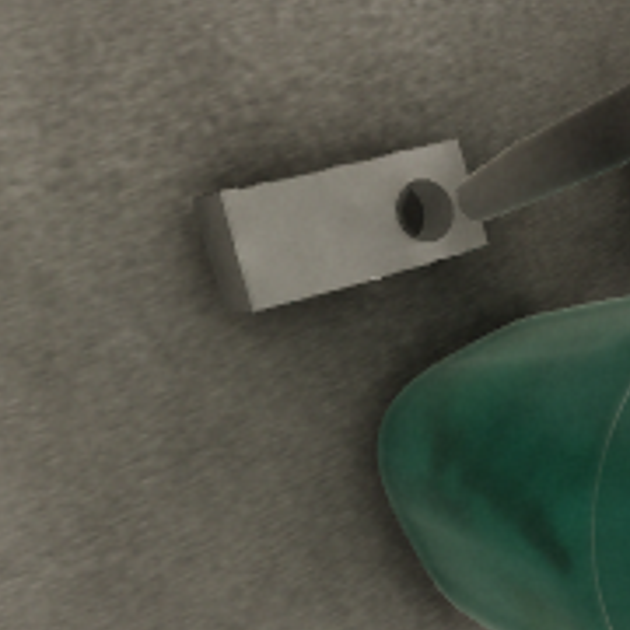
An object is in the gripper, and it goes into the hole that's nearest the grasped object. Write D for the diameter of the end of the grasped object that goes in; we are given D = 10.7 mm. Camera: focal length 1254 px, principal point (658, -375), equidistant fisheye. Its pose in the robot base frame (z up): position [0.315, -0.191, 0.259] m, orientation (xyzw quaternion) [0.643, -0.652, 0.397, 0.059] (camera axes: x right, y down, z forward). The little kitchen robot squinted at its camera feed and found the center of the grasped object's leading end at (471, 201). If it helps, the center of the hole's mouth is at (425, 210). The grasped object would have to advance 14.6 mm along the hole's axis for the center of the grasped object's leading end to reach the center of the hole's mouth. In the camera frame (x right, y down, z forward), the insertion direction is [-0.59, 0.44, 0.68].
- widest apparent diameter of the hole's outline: 65 px
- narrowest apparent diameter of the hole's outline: 57 px
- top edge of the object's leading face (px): (465, 180)
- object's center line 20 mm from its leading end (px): (527, 173)
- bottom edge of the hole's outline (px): (430, 242)
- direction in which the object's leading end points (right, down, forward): [-0.62, 0.58, 0.52]
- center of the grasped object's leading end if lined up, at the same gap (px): (457, 206)
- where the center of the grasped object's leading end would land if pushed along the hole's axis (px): (438, 206)
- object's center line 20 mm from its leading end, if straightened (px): (522, 193)
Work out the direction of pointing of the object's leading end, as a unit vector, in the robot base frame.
[-0.19, 0.10, -0.98]
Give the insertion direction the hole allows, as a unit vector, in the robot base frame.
[0.00, 0.00, -1.00]
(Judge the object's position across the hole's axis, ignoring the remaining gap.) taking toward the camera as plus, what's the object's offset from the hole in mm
-3.2 mm
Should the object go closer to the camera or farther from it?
Closer
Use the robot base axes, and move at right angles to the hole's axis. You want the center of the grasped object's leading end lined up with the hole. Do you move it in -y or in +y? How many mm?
3.2 mm +y
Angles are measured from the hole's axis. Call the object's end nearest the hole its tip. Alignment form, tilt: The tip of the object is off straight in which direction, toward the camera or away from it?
The tip is off straight by 6° toward the camera.
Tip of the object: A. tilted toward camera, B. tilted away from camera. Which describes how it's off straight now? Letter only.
A
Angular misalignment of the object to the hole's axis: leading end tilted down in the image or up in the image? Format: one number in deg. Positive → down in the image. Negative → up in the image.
11
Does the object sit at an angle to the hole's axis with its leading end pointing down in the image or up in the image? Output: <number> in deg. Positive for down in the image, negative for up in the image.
11
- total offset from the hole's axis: 3.3 mm
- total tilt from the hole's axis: 12°
